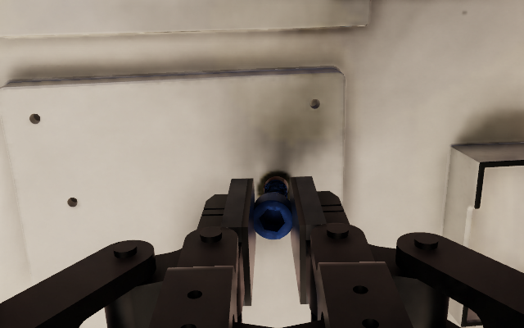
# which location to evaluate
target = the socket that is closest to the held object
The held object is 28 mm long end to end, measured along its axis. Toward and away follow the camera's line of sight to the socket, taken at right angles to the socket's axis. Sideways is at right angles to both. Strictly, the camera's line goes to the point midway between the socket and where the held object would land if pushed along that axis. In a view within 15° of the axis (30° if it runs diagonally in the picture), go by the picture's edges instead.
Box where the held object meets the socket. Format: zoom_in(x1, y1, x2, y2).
zoom_in(220, 160, 320, 260)
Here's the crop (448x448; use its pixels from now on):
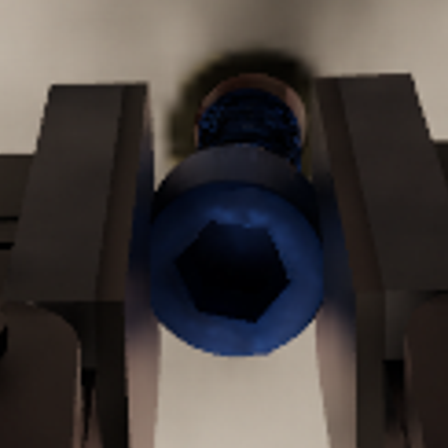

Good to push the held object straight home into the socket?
Not yet. Tilt the held object's back end 9° right and 6° farther from the camera, pivoting on its leading end. Then push it straight in.

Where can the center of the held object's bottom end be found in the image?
[249, 134]

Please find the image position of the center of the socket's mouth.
[251, 130]

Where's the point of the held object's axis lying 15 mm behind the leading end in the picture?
[241, 201]

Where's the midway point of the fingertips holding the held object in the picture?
[236, 250]

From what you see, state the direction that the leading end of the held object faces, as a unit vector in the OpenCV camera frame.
[0.06, -0.27, 0.96]

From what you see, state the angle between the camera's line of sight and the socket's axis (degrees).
23

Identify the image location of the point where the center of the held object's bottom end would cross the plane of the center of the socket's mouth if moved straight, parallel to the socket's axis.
[247, 129]
